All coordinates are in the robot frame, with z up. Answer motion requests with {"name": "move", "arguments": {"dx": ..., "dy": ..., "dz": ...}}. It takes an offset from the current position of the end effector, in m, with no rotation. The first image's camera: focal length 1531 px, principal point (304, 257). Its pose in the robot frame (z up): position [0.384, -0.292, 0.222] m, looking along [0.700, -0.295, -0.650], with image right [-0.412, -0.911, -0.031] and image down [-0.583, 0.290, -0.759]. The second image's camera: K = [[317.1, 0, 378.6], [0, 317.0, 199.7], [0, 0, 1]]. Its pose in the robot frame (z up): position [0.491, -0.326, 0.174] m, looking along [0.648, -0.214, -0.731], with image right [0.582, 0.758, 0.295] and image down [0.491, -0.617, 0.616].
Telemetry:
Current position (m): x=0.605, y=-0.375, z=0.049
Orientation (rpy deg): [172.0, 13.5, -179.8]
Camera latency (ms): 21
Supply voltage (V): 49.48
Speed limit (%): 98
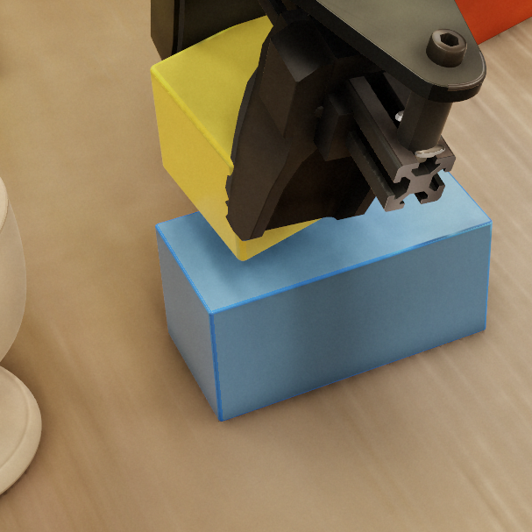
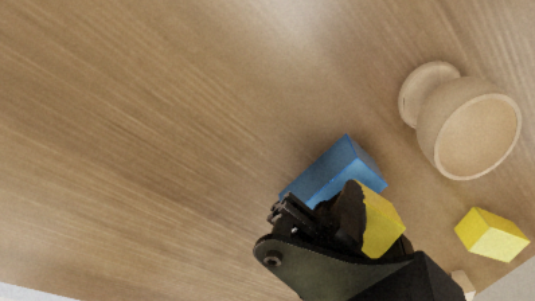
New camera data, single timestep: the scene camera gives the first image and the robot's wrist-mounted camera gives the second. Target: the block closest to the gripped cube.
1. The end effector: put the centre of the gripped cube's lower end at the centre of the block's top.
{"name": "move", "arguments": {"dx": -0.007, "dy": -0.010, "dz": -0.009}}
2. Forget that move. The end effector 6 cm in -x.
{"name": "move", "arguments": {"dx": -0.060, "dy": 0.000, "dz": 0.000}}
